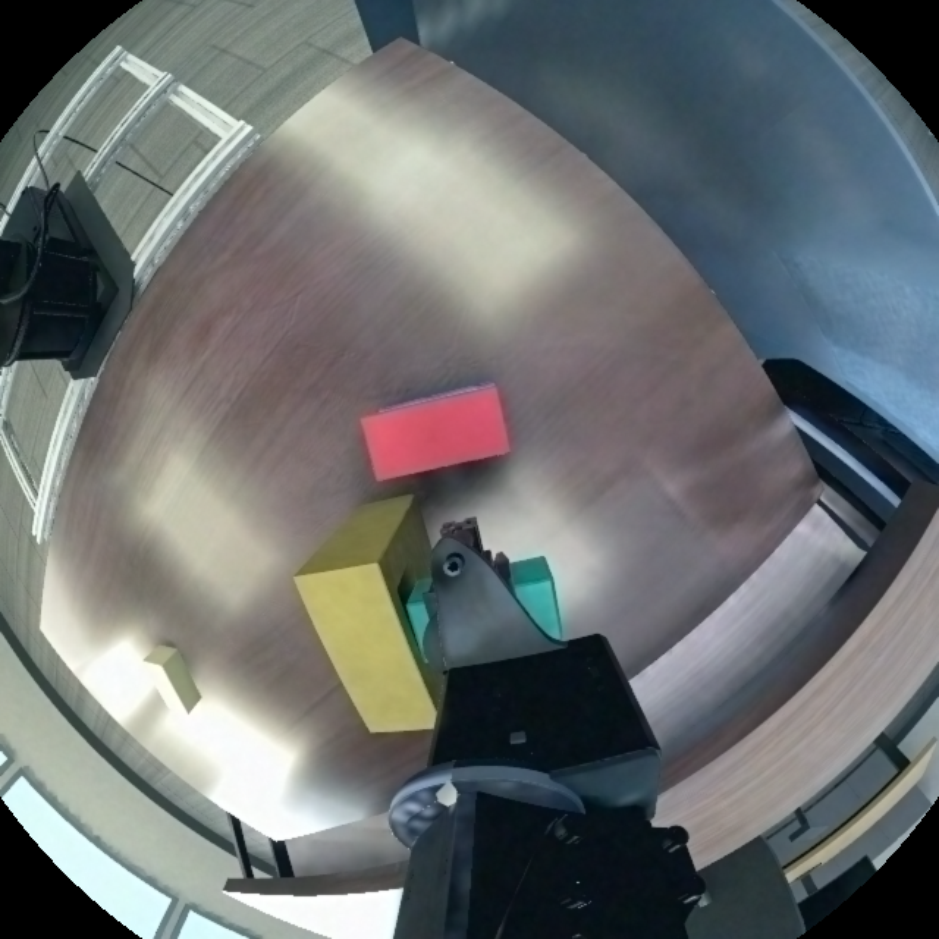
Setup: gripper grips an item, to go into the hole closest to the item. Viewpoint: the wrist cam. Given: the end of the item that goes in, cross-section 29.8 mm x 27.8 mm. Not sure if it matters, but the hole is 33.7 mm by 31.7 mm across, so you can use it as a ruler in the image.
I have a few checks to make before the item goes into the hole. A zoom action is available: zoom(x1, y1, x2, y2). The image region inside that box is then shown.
zoom(350, 530, 570, 750)
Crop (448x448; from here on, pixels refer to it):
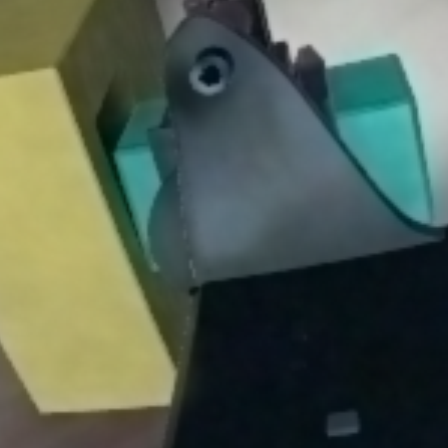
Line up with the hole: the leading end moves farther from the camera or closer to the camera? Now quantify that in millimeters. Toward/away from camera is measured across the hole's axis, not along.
Unclear from this view: somewhere between 6.0 mm closer and 5.0 mm farther. I'd look again from closer, or from another side.
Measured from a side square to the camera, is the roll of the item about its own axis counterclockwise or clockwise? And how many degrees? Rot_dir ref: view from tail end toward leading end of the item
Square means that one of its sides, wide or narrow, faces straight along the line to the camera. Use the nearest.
Counterclockwise, 26°
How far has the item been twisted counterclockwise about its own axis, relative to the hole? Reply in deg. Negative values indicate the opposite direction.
-6
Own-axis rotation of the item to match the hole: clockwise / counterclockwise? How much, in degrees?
Counterclockwise, 6°
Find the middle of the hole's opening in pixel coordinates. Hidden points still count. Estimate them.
(131, 152)
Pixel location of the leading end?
(141, 184)
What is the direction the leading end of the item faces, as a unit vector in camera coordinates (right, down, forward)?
[-0.97, 0.21, 0.08]
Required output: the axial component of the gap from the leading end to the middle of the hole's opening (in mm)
1.0 mm
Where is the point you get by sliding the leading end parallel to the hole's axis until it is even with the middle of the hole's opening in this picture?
(137, 185)
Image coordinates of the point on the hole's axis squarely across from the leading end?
(135, 151)
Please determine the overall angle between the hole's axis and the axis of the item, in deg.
1°
